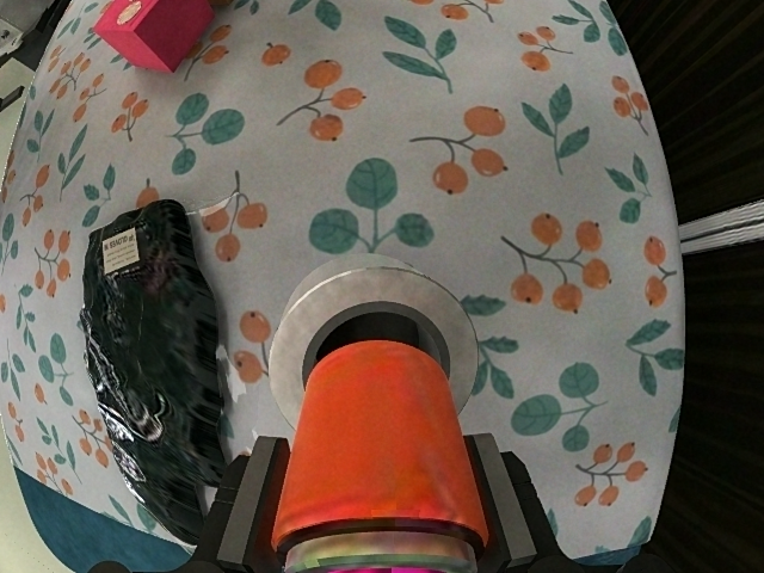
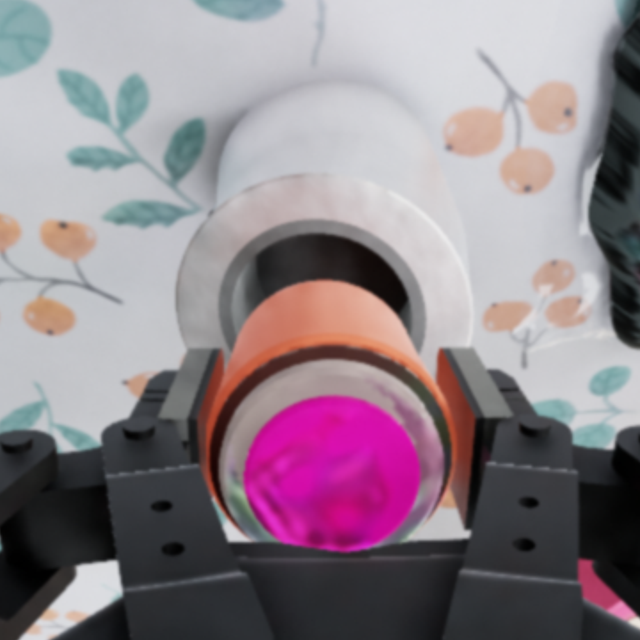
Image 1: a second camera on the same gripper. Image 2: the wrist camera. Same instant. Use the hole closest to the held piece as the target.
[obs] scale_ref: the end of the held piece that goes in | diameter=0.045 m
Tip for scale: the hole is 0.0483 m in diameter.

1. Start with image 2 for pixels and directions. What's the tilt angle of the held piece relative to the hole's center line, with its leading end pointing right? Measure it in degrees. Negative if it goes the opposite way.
-5
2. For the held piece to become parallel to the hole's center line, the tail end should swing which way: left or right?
left
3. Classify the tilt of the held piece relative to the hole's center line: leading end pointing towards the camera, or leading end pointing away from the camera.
away
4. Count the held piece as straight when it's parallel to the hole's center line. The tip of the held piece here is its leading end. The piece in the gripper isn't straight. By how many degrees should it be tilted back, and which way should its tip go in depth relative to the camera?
15°, tip toward the camera
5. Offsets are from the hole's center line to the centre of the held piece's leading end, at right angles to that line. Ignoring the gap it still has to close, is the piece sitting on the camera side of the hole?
No
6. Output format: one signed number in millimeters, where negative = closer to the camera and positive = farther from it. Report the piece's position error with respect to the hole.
2.0
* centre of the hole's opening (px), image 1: (378, 375)
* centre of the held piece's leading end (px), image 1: (377, 398)
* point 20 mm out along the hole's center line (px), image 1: (388, 403)
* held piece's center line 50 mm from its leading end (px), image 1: (382, 555)
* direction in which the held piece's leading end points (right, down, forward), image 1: [-0.03, -0.43, 0.90]
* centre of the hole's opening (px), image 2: (320, 319)
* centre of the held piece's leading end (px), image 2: (324, 371)
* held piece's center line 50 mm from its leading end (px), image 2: (327, 458)
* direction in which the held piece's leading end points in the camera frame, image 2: [0.01, -0.18, 0.98]
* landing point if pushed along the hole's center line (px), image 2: (333, 329)
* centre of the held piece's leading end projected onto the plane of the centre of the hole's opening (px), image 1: (368, 369)
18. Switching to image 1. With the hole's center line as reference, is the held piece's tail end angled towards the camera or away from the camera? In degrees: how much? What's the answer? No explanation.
away, 11°
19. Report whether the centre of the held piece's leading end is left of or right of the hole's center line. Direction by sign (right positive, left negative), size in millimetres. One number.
-2.6
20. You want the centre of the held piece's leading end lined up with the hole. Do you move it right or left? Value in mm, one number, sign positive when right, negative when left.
2.6
